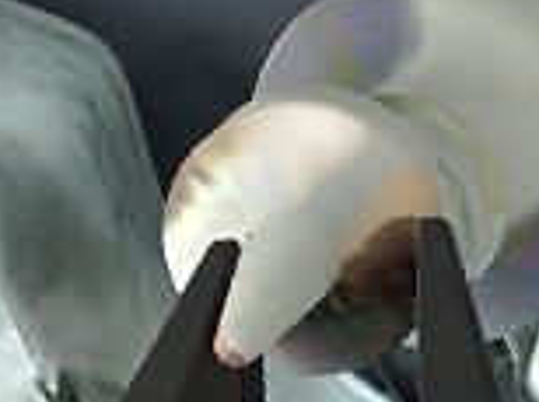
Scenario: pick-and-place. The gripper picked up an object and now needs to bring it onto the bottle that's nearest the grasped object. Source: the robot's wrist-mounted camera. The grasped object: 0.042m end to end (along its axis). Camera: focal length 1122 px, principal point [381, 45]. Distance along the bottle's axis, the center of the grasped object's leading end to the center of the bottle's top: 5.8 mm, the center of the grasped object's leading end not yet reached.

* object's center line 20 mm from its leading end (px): [285, 268]
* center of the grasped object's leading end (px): [321, 211]
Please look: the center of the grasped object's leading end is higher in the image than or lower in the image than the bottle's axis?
higher
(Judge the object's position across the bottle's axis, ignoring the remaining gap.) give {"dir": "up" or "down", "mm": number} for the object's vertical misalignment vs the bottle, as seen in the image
{"dir": "up", "mm": 4.4}
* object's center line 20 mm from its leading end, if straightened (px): [266, 271]
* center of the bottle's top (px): [375, 229]
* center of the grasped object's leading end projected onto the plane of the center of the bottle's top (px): [334, 196]
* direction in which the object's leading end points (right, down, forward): [0.17, -0.21, 0.96]
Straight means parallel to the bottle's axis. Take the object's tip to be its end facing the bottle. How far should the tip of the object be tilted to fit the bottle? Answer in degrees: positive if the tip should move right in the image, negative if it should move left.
+7°
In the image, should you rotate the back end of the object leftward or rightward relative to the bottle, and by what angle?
Leftward, 7°
